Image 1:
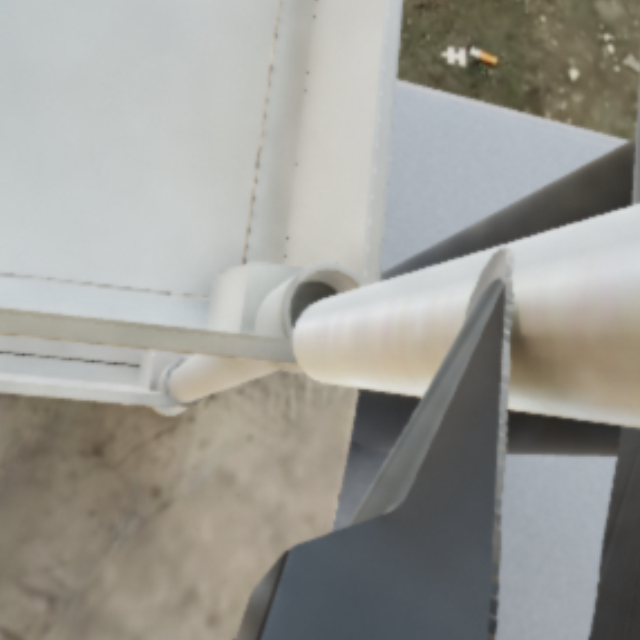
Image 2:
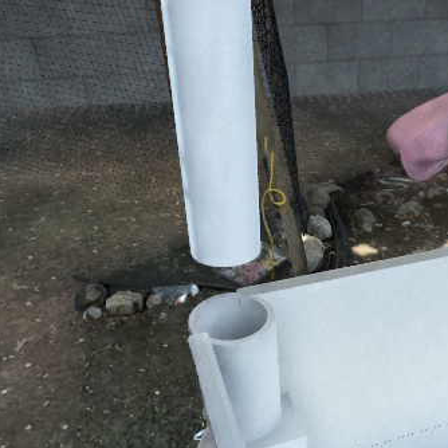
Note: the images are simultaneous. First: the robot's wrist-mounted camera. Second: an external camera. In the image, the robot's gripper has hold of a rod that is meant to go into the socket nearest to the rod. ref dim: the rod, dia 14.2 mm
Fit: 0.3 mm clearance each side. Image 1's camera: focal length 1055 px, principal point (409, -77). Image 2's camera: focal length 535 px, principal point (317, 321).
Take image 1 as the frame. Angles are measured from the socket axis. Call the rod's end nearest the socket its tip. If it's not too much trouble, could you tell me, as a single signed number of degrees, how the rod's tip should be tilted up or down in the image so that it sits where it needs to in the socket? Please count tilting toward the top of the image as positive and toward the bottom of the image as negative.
-4.0°
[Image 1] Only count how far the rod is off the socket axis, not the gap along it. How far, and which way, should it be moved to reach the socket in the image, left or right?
2.0 mm right
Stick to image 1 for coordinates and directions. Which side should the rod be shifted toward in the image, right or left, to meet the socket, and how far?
Right, 2.0 mm
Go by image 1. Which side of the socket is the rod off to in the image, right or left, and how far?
Left, 2.0 mm
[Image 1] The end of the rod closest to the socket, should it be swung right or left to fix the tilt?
It should be swung left.
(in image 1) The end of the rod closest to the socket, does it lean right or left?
It leans right.
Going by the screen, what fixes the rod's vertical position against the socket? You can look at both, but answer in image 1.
Bring it higher
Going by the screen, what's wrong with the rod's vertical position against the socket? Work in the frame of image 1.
It's low
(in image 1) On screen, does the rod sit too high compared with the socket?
No
